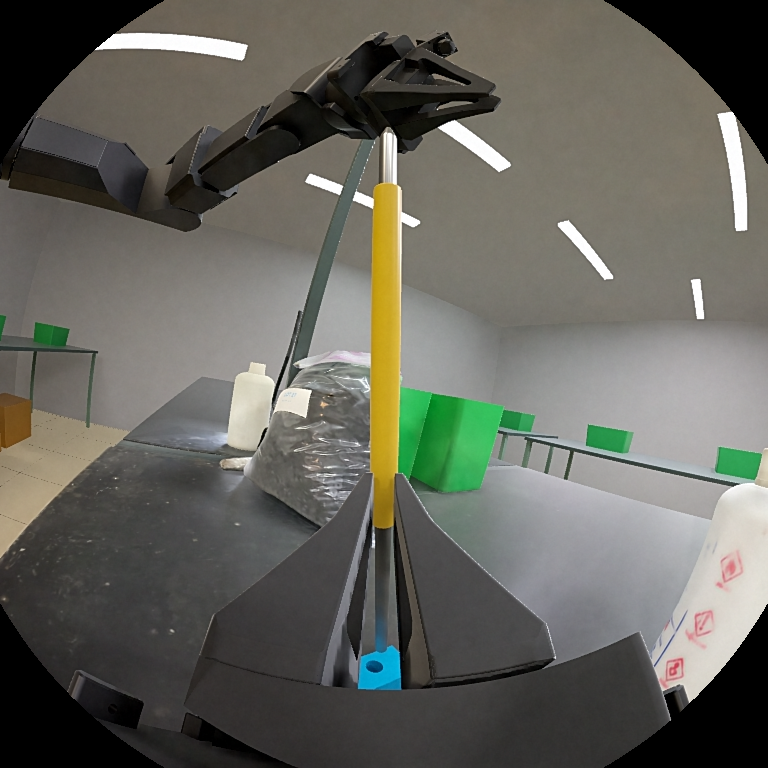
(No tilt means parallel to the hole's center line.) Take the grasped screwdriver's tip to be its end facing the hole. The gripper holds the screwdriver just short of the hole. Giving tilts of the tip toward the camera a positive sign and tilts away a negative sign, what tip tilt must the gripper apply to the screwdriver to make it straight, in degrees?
+10°
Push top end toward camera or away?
away
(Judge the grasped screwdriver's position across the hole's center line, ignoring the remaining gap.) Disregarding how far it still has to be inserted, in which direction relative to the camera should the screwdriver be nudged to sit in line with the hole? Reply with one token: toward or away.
away
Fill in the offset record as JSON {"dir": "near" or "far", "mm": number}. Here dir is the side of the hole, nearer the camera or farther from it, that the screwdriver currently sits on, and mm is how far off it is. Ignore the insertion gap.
{"dir": "near", "mm": 1.4}
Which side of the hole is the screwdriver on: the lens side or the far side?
the lens side
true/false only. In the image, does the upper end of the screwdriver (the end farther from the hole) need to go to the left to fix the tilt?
false
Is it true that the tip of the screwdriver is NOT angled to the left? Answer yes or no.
yes
